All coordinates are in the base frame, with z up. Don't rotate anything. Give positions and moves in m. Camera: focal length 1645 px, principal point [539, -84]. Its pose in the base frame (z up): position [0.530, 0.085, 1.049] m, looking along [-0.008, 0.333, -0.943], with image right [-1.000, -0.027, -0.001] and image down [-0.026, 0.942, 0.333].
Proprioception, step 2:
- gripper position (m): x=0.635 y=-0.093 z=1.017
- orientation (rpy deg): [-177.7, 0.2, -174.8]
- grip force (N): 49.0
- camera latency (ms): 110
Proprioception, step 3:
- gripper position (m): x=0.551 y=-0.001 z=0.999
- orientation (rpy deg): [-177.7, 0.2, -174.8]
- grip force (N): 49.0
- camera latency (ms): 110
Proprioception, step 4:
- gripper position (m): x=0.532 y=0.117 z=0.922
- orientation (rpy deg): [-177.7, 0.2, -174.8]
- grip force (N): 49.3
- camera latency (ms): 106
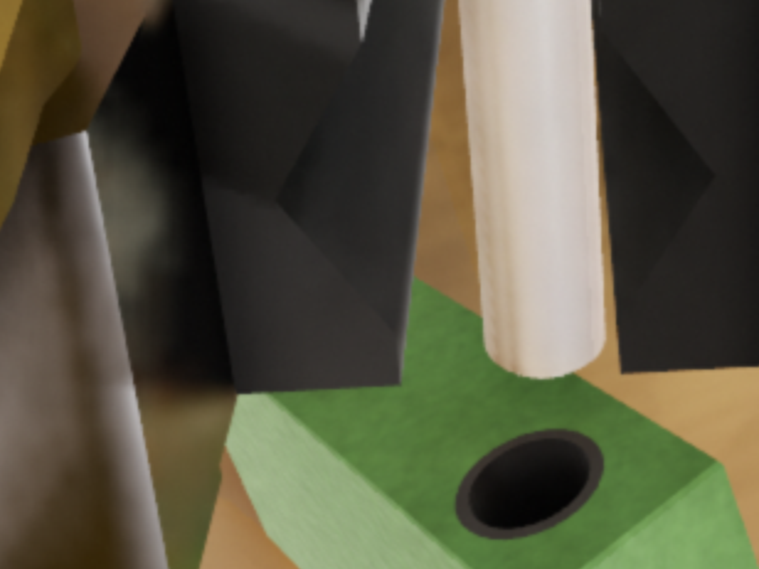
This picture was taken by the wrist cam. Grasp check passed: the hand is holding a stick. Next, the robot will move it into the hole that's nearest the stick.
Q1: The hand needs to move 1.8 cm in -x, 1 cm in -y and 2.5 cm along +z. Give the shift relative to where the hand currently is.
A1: x=-0.018 y=-0.010 z=0.025
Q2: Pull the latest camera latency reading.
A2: 106 ms
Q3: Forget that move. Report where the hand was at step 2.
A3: x=0.635 y=-0.093 z=1.017
